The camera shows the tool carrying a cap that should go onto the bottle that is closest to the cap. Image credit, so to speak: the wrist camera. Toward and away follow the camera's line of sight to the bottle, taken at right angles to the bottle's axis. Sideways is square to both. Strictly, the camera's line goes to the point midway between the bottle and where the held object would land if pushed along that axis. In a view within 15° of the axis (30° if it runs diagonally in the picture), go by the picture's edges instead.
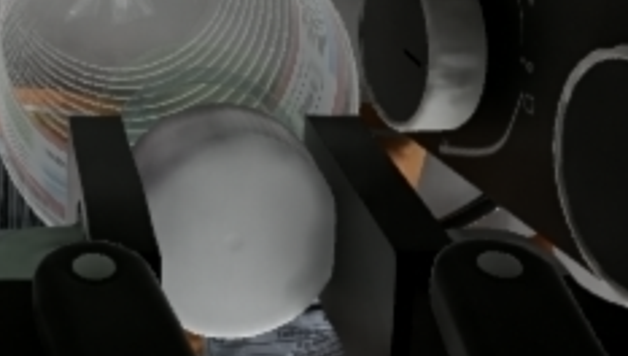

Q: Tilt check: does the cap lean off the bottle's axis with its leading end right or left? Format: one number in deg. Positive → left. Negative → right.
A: 1

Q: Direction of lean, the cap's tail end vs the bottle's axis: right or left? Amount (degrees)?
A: Right, 1 degree

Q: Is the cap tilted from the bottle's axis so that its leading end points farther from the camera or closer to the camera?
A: Closer

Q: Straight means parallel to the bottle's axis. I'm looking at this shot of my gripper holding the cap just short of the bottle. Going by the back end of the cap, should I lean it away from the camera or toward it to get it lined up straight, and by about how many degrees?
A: Toward the camera, 4°

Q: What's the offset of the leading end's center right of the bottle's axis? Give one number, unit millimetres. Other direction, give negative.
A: -0.1
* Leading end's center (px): (216, 202)
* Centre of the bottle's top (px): (203, 166)
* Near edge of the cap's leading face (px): (179, 110)
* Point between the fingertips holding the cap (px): (209, 176)
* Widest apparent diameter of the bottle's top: 200 px
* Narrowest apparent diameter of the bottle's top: 187 px
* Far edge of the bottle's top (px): (238, 255)
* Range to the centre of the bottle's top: 17.9 cm
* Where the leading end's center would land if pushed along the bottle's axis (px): (202, 166)
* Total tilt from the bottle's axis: 4 degrees
